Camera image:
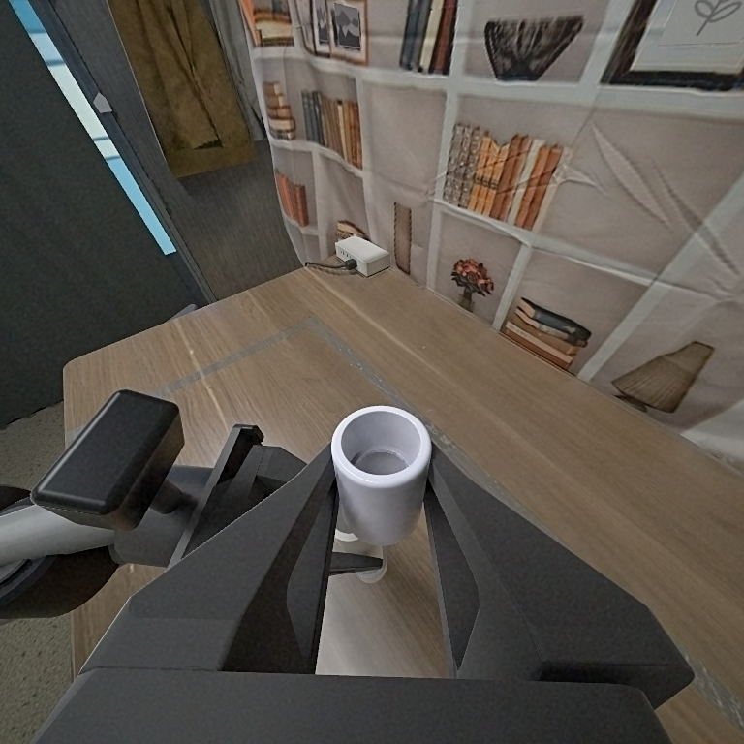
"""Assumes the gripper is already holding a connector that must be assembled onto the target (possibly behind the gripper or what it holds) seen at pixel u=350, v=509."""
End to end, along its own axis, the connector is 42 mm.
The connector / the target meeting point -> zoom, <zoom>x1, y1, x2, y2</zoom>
<zoom>290, 390, 500, 600</zoom>
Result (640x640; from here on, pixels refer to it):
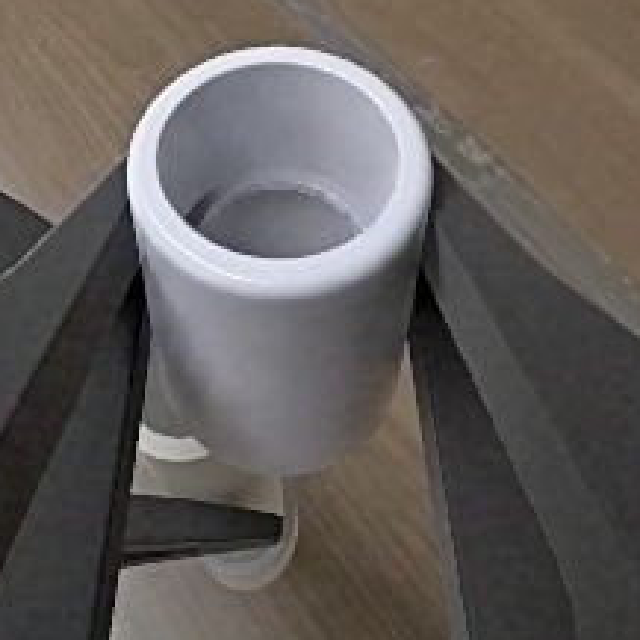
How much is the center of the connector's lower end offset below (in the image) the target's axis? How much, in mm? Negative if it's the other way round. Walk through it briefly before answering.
Lower end at (279, 346), target at (184, 365)
Gap along the axis ≈ 16.6 mm
Pushed straight on, it lands at (282, 378)
Its miss has a component of 14.4 px toward the bottom of the picture
Scale that way ≈ 7.04 px/mm
Offset = 14.4 / 7.04 = 2.0 mm
Final answer: 2.0
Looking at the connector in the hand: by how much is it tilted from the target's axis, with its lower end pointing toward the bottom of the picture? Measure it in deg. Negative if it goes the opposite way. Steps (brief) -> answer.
Lower end at (279, 346)
30 mm back along its center line: (278, 216)
If it were straight, that would be at (272, 268)
The difference has a component of 53.9 px toward the top of the picture
At about 8.63 px/mm, that's 53.9 / 8.63 = 6.2 mm
Its back end leans asin(6.2 / 30) = 12° that way, so its lower end points toward the bottom of the picture
Final answer: 12
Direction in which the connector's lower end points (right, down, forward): [0.02, 0.79, 0.61]
